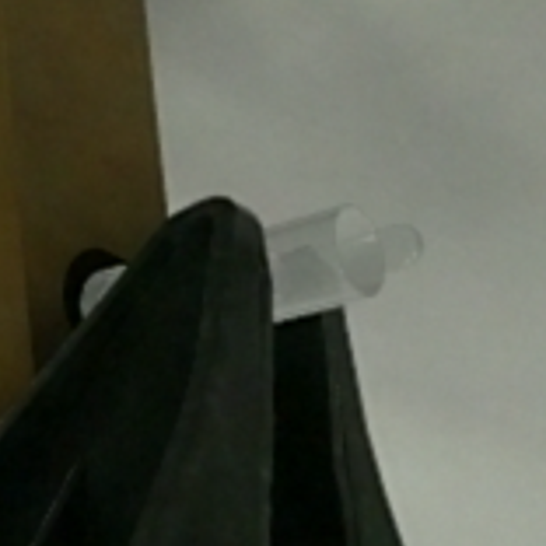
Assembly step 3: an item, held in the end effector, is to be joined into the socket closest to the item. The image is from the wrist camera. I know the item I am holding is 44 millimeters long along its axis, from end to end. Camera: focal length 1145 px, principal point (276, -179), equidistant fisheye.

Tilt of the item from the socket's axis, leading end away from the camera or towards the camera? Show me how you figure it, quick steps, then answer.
Leading end at (118, 312)
30 mm back along its center line: (300, 268)
If it were straight, that would be at (297, 285)
The difference has a component of 7.5 px away from the camera
At about 4.62 px/mm, that's 7.5 / 4.62 = 1.6 mm
Its back end leans asin(1.6 / 30) = 3° that way, so its leading end points towards the camera
Answer: towards

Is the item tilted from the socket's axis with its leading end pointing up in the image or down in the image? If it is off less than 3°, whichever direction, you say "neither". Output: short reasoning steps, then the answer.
Leading end at (118, 312)
30 mm back along its center line: (300, 268)
If it were straight, that would be at (297, 285)
The difference has a component of 15.9 px up in the image
At about 7.97 px/mm, that's 15.9 / 7.97 = 2.0 mm
Its back end leans asin(2.0 / 30) = 4° that way, so its leading end points down in the image
Answer: down
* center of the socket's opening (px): (111, 299)
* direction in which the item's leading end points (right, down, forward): [-0.82, 0.41, 0.41]
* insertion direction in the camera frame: [-0.80, 0.36, 0.48]

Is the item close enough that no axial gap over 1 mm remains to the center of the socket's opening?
yes
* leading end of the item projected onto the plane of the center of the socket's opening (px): (114, 313)
